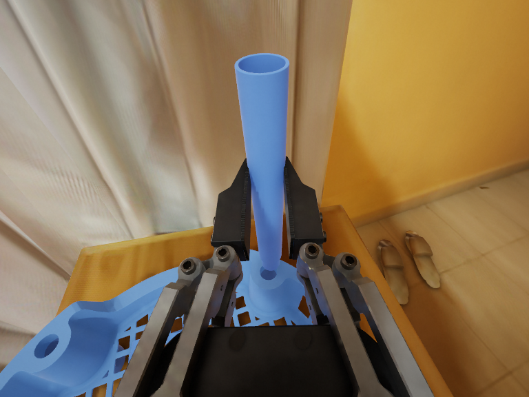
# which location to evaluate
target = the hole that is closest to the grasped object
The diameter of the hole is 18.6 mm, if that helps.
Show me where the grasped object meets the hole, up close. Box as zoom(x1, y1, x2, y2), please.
zoom(220, 200, 320, 300)
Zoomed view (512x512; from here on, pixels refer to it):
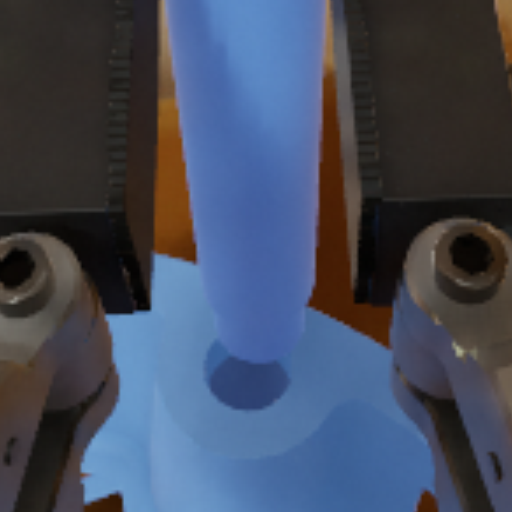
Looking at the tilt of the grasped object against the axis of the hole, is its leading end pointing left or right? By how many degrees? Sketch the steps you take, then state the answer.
Leading end at (259, 320)
50 mm back along its center line: (254, 194)
If it were straight, that would be at (254, 176)
The difference has a component of 1.5 px left
At about 6.0 px/mm, that's 1.5 / 6.0 = 0.2 mm
Its top leans asin(0.2 / 50) = 0° that way
Answer: 0 deg
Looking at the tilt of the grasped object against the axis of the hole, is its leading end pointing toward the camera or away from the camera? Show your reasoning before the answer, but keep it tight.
If it were straight, the grasped object would be seen about 28° from end-on
It's seen about 24° from end-on
Its top leans 28 - 24 = 4° toward the camera, so its leading end points away from the camera
Answer: away
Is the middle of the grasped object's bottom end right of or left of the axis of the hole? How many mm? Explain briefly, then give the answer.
Leading end at (259, 320), hole at (248, 367)
Gap along the axis ≈ 21.3 mm
Pushed straight in, it lands at (261, 369)
Its miss has a component of 12.9 px right
Scale that way ≈ 4.7 px/mm
Offset = 12.9 / 4.7 = 2.7 mm
Answer: right, 2.7 mm
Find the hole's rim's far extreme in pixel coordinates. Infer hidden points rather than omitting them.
(246, 326)
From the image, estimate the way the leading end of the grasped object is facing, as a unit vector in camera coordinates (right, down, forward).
[0.04, 0.64, 0.77]
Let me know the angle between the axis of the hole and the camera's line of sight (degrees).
26 deg
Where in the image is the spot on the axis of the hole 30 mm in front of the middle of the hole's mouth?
(244, 296)
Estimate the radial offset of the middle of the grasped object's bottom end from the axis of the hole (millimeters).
2.8 mm
